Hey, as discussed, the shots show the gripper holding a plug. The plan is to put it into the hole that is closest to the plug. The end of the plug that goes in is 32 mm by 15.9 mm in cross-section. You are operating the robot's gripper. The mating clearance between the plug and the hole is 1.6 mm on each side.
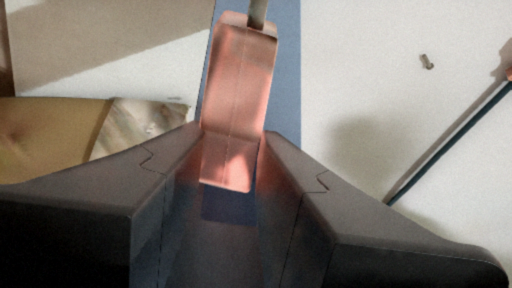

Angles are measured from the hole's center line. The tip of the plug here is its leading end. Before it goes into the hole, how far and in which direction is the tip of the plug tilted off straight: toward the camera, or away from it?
28° toward the camera
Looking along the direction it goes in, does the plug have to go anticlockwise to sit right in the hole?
Yes
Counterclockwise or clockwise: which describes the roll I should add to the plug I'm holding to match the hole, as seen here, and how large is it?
Counterclockwise, 3°.
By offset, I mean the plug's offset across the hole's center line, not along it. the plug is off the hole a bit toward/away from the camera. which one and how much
toward, 5.3 mm
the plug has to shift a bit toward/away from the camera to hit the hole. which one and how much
away, 5.3 mm
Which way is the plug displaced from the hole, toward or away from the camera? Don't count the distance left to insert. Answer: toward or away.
toward
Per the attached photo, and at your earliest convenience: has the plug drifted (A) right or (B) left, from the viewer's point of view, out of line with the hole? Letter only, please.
B
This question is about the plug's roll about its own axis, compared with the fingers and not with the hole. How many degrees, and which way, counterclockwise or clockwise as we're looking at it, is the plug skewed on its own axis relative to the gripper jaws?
2 degrees clockwise
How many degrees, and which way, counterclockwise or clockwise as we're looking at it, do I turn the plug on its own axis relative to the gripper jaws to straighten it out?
2 degrees counterclockwise
